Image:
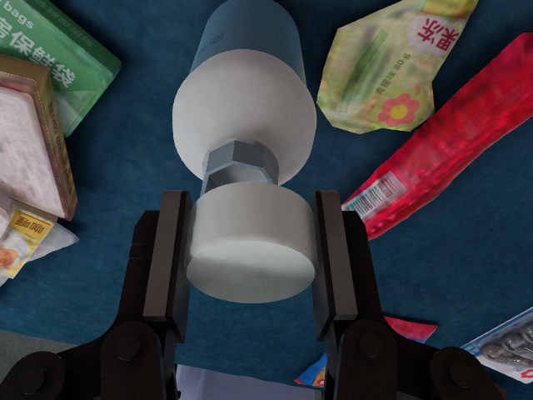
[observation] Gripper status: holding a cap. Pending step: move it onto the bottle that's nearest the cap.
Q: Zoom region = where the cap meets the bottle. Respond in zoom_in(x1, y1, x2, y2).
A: zoom_in(90, 60, 390, 360)
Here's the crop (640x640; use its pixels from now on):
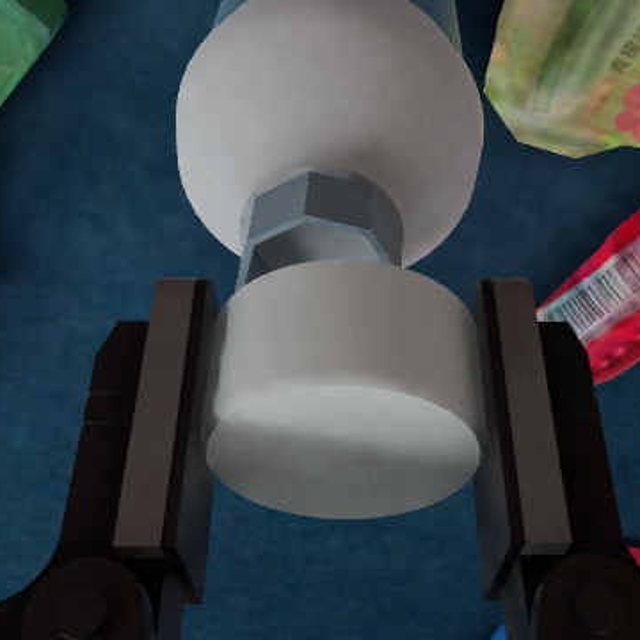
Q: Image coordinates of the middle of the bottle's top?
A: [317, 283]
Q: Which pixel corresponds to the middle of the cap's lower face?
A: [346, 345]
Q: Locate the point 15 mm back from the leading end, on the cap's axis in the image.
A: [344, 442]
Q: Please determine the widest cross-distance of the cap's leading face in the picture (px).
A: 264 px
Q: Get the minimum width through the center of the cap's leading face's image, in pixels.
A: 154 px
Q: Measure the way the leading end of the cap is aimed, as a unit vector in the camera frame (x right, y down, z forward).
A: [0.00, -0.78, 0.63]
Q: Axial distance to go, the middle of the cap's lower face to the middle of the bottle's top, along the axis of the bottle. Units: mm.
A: 35.5 mm
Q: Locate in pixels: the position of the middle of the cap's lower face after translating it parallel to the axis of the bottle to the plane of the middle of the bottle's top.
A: [353, 200]
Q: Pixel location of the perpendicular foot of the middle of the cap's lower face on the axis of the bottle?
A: [304, 433]
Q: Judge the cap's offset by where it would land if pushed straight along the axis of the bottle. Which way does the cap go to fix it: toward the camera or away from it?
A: Away from the camera, 18.7 mm.
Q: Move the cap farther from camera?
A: Yes
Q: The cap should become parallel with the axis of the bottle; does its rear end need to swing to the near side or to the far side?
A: near side
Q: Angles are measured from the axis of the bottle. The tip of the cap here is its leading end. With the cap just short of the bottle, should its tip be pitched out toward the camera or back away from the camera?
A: Back away from the camera
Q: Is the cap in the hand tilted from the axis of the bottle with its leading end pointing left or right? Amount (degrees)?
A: left, 1.5°
